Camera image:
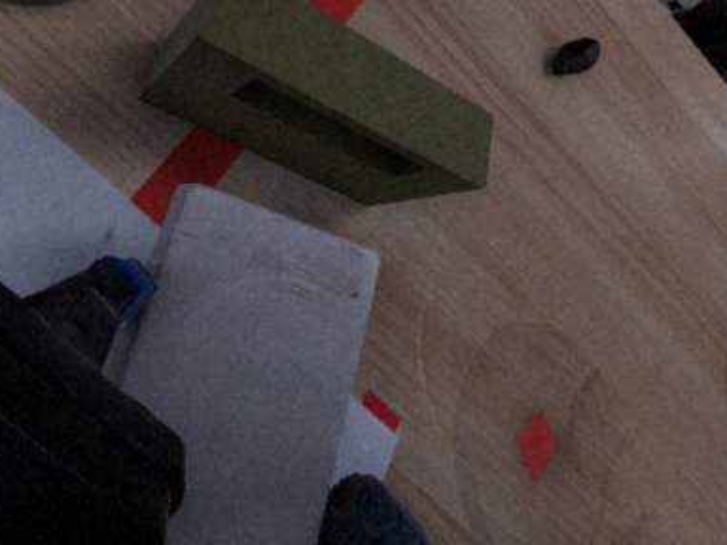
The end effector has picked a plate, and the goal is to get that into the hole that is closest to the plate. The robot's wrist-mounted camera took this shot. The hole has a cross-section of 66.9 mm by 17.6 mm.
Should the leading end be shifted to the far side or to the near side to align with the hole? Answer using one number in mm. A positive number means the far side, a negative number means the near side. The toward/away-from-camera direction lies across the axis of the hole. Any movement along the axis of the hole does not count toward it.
7.7

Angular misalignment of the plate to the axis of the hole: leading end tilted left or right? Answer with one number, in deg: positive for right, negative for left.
0.9

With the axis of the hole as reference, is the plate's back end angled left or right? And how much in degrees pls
0.9° left

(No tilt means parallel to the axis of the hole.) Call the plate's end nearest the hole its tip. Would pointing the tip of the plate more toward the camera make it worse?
Yes

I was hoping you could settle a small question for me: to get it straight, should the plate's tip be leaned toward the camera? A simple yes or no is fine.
No

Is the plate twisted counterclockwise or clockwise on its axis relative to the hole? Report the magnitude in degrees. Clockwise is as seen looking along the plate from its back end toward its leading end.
0.4° counterclockwise
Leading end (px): (286, 216)
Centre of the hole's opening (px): (331, 133)
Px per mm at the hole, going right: 3.1
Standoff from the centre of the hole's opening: 31.6 mm
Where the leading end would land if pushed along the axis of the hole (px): (314, 118)
